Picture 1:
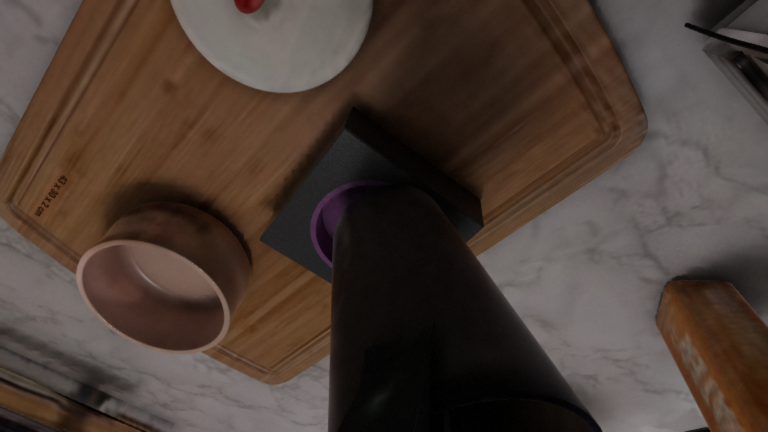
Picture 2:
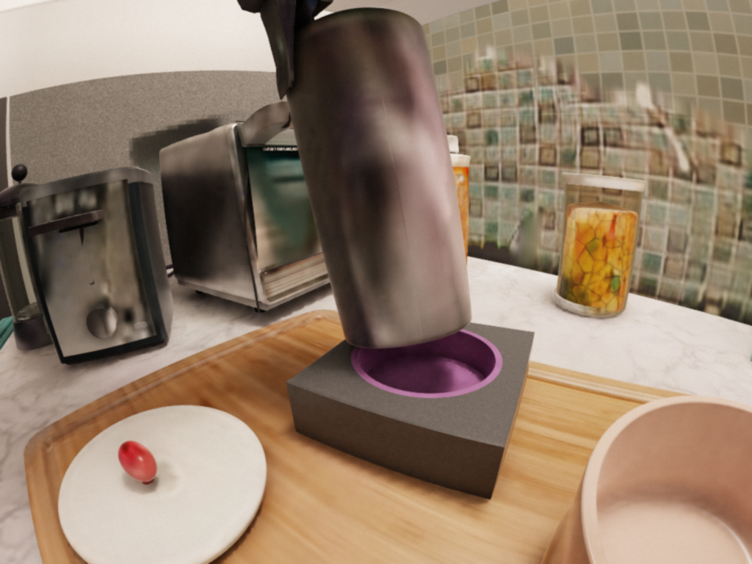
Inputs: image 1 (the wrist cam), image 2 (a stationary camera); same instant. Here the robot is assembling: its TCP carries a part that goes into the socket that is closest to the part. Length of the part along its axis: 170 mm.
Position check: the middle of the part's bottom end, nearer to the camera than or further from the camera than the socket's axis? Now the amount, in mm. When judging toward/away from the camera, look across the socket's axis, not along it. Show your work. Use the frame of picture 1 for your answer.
Picture 1: leading end at x=389, y=235, socket at x=370, y=234
Picture 2: leading end at x=408, y=329, socket at x=426, y=354
Let g be the gap along the axis, d the offset away from picture 1's camera, and s the offset to the right in picture 1
s ≈ 11.8 mm
In picture 1 it looks -1.8 mm out along the axis: 0.6 g + 0.8 d - 0.03 s = -1.8
In picture 2 it looks 13.7 mm out along the axis: 0.87 g + 0.06 d + 0.49 s = 13.7
Solving: g = 9.7 mm, d = -9.1 mm
=> 9.1 mm nearer

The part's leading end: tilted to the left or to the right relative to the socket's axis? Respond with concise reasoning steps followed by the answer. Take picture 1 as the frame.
Leading end at x=389, y=235
50 mm back along its center line: x=402, y=280
If it were straight, that would be at x=380, y=289
The difference has a component of 20.0 px to the right
At about 1.86 px/mm, that's 20.0 / 1.86 = 10.8 mm
Its back end leans asin(10.8 / 50) = 12° that way, so its leading end points to the left
=> left

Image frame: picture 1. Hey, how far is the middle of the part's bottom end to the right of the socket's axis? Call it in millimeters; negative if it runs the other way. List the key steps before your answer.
Leading end at x=389, y=235, socket at x=370, y=234
Gap along the axis ≈ 9.8 mm
Pushed straight in, it lands at x=390, y=226
Its miss has a component of 18.1 px to the right
Scale that way ≈ 1.53 px/mm
Offset = 18.1 / 1.53 = 11.8 mm
=> 11.8

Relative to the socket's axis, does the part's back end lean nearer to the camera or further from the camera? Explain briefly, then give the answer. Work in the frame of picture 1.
Leading end at x=389, y=235
50 mm back along its center line: x=402, y=280
If it were straight, that would be at x=380, y=289
The difference has a component of 10.7 px nearer to the camera
At about 1.39 px/mm, that's 10.7 / 1.39 = 7.7 mm
Its back end leans asin(7.7 / 50) = 9° that way, so its leading end points further from the camera
=> nearer
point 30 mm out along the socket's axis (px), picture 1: x=364, y=263
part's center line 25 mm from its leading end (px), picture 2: x=400, y=286
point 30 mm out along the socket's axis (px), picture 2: x=427, y=303
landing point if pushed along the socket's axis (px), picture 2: x=408, y=344

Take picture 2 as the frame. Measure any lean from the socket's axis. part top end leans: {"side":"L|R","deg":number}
{"side":"L","deg":10}

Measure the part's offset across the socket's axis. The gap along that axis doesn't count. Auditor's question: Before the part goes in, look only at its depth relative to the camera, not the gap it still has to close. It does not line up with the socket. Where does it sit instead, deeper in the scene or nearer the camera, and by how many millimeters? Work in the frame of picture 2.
Deeper in the scene, 10.9 mm

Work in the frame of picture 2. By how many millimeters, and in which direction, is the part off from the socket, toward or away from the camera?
10.9 mm away from the camera
